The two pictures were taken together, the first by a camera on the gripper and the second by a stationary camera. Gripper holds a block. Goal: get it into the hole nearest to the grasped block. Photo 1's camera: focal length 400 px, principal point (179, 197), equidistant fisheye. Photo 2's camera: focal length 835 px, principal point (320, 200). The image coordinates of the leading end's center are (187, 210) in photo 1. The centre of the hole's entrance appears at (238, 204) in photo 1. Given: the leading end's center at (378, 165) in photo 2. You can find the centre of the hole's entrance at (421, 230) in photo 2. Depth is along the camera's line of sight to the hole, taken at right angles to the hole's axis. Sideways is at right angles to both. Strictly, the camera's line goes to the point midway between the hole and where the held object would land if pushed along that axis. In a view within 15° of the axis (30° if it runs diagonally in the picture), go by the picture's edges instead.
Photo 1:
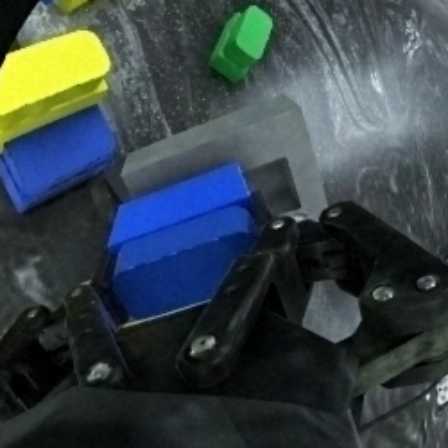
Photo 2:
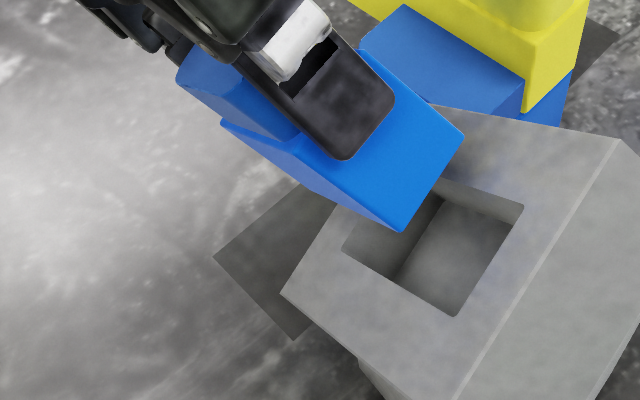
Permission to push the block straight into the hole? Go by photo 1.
Not yet. Move the block 26 mm to the right and 7 mm further from the camera. Then slide it straight in.
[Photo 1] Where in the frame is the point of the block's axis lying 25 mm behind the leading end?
(188, 236)
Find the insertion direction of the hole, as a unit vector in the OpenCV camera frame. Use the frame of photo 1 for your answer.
[-0.02, -0.43, 0.90]
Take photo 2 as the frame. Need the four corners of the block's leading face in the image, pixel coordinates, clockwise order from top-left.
(361, 110), (467, 135), (401, 234), (308, 189)
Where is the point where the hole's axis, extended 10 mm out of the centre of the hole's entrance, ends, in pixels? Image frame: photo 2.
(396, 212)
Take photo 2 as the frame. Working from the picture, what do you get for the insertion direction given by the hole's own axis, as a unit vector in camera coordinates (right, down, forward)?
[0.73, 0.51, 0.45]
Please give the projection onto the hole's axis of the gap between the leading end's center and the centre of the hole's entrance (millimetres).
9
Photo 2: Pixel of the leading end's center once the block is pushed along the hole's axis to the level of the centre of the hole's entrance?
(399, 180)
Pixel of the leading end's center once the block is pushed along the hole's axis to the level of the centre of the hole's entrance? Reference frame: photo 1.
(187, 202)
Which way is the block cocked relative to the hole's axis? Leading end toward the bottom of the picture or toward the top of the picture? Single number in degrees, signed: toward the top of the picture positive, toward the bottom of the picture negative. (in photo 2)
-1
